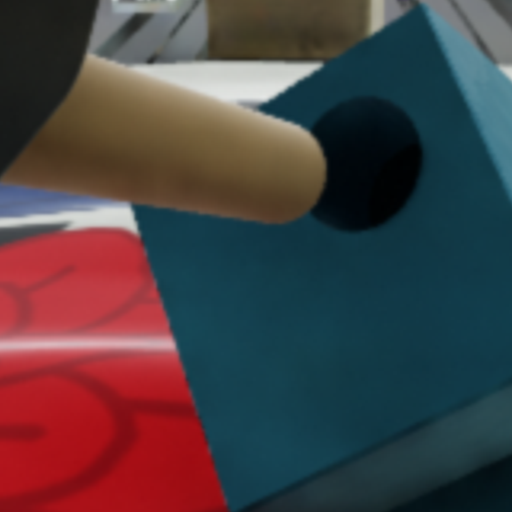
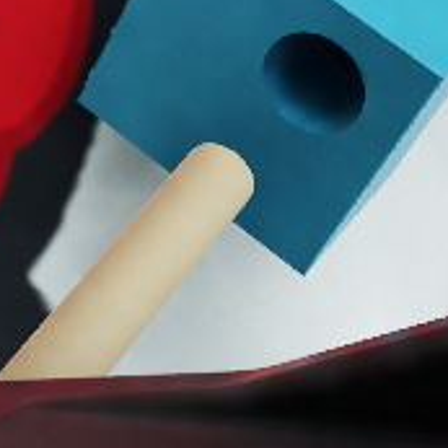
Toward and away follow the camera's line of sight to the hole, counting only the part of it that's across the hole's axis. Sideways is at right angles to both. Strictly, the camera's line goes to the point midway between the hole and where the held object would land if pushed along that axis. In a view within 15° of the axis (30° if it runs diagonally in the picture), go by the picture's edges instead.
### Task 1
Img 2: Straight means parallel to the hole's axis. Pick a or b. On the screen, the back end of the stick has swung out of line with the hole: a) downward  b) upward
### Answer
a
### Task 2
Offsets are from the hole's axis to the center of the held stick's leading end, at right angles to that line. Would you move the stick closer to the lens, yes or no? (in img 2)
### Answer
Yes
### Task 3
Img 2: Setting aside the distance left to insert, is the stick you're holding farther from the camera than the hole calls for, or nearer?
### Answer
Farther
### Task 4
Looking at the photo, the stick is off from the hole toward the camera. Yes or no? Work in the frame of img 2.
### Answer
No
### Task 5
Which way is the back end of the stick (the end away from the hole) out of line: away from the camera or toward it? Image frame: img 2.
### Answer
Away from the camera
